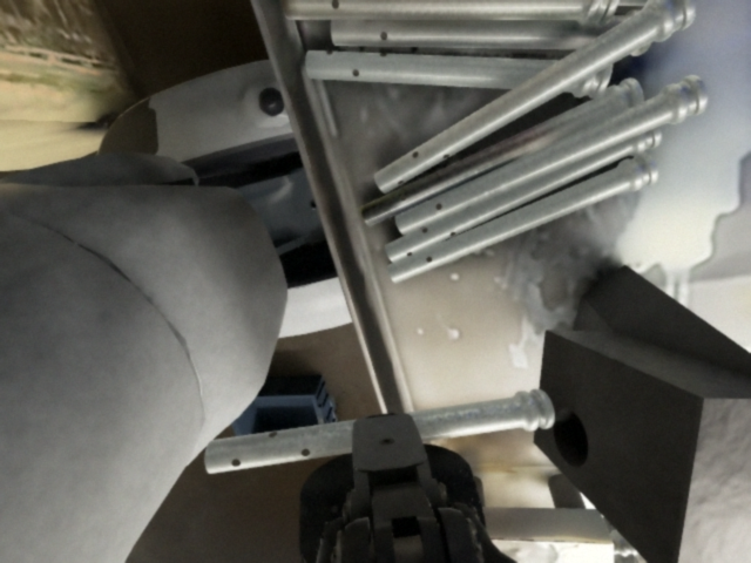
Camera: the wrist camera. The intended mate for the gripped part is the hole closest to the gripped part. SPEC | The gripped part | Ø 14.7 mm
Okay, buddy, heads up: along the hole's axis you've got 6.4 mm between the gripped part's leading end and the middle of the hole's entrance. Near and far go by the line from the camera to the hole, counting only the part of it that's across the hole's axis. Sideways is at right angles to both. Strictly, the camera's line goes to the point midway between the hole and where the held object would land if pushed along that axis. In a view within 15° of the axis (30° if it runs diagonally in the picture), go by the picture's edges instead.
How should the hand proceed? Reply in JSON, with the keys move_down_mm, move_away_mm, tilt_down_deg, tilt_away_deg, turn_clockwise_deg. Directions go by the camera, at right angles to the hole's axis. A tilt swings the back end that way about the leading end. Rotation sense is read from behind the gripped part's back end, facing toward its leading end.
{"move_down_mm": 10.3, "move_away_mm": -2.5, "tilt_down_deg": -8, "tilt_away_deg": -5, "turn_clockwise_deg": 0}
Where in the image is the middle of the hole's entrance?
[569, 436]
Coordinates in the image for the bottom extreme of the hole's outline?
[575, 467]
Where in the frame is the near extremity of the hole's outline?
[587, 438]
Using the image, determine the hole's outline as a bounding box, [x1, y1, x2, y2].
[553, 408, 588, 467]
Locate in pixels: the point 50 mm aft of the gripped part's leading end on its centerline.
[419, 426]
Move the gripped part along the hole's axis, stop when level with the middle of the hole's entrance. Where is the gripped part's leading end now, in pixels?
[560, 407]
